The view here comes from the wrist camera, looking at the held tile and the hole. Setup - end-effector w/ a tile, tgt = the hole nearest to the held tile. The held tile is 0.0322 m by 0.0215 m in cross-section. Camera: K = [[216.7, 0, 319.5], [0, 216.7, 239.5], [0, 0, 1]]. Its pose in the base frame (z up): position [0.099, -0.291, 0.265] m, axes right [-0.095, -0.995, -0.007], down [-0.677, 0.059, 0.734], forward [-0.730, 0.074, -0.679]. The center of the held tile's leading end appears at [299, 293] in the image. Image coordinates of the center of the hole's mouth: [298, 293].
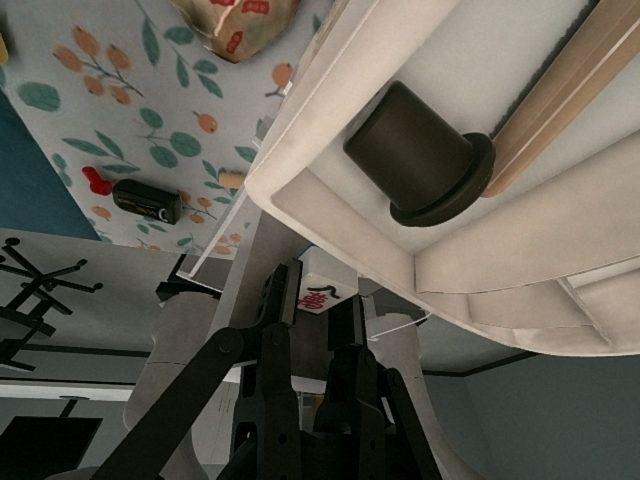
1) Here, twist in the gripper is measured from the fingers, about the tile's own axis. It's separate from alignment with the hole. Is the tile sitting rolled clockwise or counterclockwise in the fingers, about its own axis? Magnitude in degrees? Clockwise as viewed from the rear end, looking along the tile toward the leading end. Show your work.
Across its leading end, its midline runs from [277, 286] to [319, 299]
Square in the fingers, that would run from [278, 285] to [318, 300]
So it's rolled about 1° counterclockwise
Answer: Counterclockwise, 1 degree

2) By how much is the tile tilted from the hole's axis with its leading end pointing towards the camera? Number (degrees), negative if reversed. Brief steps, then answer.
If it were straight, the tile would be seen about 42° from end-on
It's seen about 35° from end-on
Its rear end leans 42 - 35 = 7° closer to the camera, so its leading end points farther from the camera
Answer: -7

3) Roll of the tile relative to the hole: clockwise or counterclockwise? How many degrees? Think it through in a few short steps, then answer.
Across its leading end, its midline runs from [277, 286] to [319, 299]
Matched to the hole, that would run from [277, 286] to [319, 299]
So it's rolled about 0°
Answer: 0 degrees

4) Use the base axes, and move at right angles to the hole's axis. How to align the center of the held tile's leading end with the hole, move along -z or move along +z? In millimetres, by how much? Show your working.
Move down in the image ≈ -0.4 mm, along [-0.50, -0.52, 0.69]
Move farther from the camera ≈ 1.5 mm, along [-0.48, -0.50, -0.72]
z: -0.4 × 0.69 + 1.5 × -0.72 = -1.4 mm
Answer: -z, 1.4 mm

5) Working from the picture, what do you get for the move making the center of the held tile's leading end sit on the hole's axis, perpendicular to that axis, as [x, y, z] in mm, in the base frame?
[-0.5, -0.6, -1.4]

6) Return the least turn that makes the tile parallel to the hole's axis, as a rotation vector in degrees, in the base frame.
[3, 3, -6]
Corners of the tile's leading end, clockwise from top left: [280, 272], [319, 285], [318, 314], [274, 302]
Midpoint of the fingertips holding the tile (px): [317, 285]
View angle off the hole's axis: 42 degrees
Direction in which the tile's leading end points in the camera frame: [-0.54, 0.51, 0.67]
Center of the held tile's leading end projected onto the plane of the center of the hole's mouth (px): [297, 294]
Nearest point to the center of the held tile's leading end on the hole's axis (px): [300, 291]
